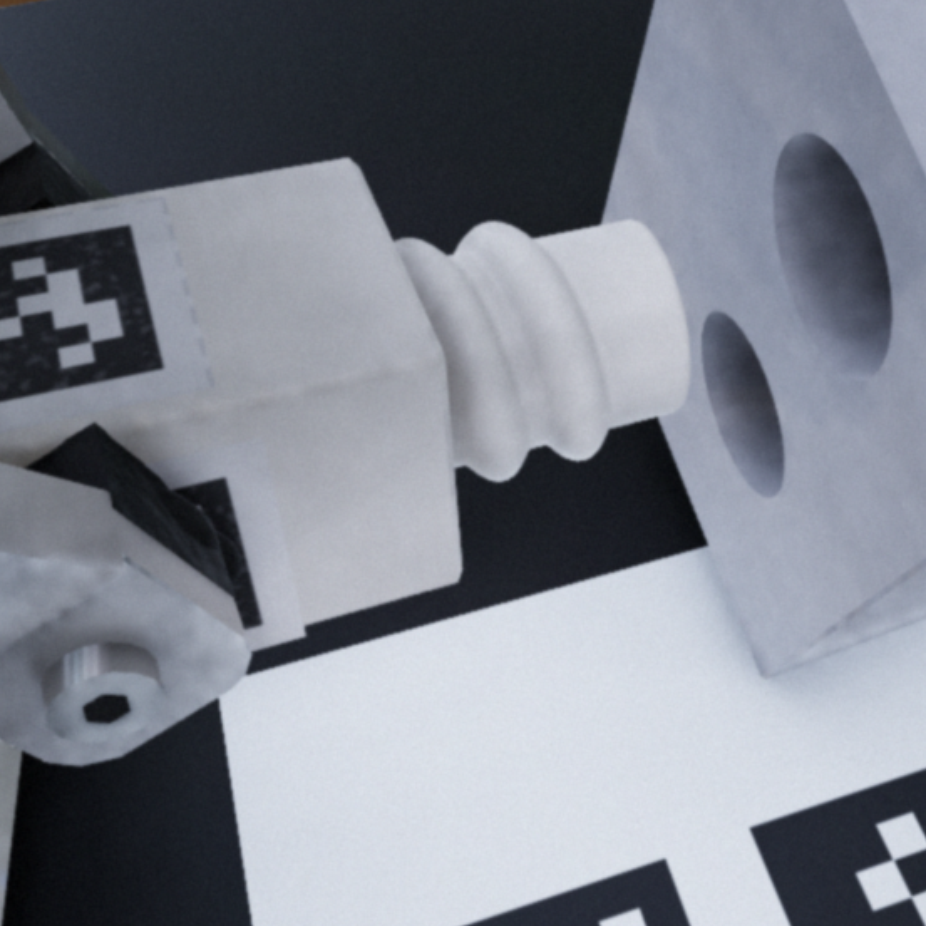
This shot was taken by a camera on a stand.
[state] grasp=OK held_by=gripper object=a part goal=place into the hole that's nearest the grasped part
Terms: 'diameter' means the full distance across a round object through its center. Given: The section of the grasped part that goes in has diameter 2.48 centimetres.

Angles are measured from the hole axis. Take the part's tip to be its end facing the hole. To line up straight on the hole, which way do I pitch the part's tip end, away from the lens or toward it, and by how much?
Toward the lens, 3°
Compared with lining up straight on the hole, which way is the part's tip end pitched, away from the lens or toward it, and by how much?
Away from the lens, 3°
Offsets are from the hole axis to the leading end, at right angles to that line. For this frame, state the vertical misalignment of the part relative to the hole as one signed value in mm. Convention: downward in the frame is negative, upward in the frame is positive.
-0.7 mm
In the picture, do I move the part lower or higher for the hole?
Move it higher in the picture.
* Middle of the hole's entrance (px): (828, 259)
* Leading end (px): (653, 316)
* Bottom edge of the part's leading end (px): (675, 411)
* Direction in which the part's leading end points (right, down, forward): [0.91, -0.25, 0.33]
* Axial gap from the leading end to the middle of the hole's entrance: 20.1 mm
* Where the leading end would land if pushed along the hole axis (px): (828, 265)
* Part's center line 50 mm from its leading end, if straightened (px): (150, 462)
